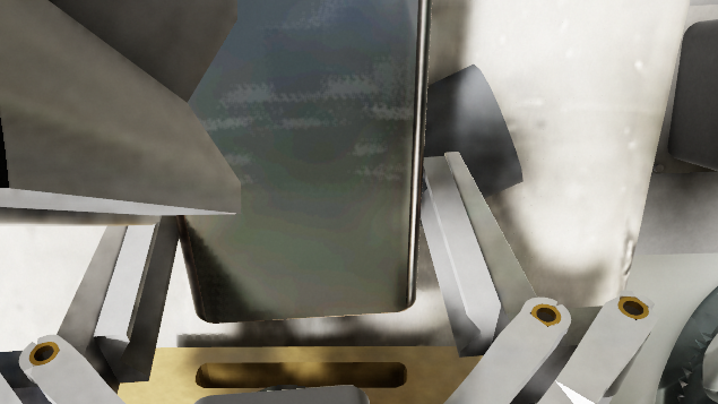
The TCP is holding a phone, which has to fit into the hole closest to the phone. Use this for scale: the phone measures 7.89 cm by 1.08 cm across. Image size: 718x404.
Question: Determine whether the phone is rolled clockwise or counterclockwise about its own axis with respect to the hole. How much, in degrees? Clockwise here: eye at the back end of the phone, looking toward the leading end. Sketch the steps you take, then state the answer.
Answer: Across its leading end, its midline runs from (201, 317) to (411, 304)
Matched to the hole, that would run from (203, 312) to (412, 310)
So it's rolled about 5° counterclockwise
Final answer: Counterclockwise, 5°
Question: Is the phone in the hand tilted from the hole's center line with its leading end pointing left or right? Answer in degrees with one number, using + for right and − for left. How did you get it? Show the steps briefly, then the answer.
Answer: Leading end at (306, 311)
50 mm back along its center line: (296, 186)
If it were straight, that would be at (296, 185)
The difference has a component of 0.1 px right
At about 3.19 px/mm, that's 0.1 / 3.19 = 0.0 mm
Its back end leans asin(0.0 / 50) = 0° that way
Final answer: 0
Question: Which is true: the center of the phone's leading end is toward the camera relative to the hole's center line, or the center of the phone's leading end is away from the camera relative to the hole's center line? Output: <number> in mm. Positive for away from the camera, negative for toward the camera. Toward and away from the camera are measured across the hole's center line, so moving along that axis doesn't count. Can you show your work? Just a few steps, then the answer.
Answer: Leading end at (306, 311), hole at (300, 374)
Gap along the axis ≈ 28.4 mm
Pushed straight in, it lands at (311, 368)
Its miss has a component of 4.9 px away from the camera
Scale that way ≈ 1.86 px/mm
Offset = 4.9 / 1.86 = 2.6 mm
Final answer: 2.6
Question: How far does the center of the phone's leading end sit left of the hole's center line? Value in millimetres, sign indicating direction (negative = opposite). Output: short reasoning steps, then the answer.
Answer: Leading end at (306, 311), hole at (300, 374)
Gap along the axis ≈ 28.4 mm
Pushed straight in, it lands at (311, 368)
Its miss has a component of 11.6 px right
Scale that way ≈ 2.59 px/mm
Offset = 11.6 / 2.59 = 4.5 mm
Final answer: -4.5
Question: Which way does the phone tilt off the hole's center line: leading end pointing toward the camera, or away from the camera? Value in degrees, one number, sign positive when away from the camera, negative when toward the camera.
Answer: 1
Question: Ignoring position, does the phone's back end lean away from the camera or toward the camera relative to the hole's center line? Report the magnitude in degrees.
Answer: Toward, 1°
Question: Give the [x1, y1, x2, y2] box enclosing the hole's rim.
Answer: [195, 362, 406, 388]
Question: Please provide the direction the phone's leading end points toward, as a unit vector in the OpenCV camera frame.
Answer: [0.04, 0.84, 0.53]
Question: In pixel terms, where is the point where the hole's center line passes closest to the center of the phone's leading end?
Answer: (294, 317)
